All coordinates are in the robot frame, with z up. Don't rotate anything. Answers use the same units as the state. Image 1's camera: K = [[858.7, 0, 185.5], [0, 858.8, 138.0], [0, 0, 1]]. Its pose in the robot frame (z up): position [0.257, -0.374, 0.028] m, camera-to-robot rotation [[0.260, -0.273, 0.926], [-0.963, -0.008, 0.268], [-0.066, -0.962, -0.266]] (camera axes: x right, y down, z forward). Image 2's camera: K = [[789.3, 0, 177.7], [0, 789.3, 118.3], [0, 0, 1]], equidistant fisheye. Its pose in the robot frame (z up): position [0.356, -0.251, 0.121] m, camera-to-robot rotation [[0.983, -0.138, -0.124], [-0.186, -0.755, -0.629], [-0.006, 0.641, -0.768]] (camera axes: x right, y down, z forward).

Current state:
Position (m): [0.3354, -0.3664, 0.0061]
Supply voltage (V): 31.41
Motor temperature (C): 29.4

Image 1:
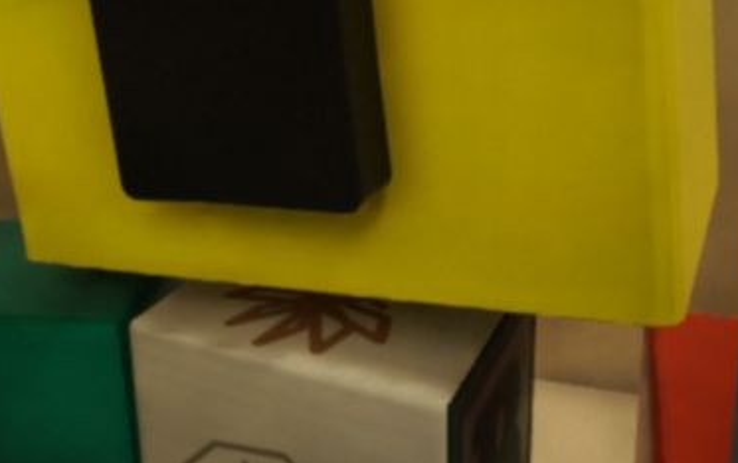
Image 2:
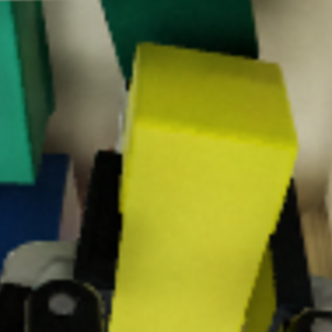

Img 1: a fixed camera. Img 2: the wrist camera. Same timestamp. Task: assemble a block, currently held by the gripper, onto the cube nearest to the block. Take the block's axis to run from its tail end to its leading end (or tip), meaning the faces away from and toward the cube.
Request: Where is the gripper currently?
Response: [0.3354, -0.3664, 0.0061]
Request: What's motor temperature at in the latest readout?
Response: 29.4 C
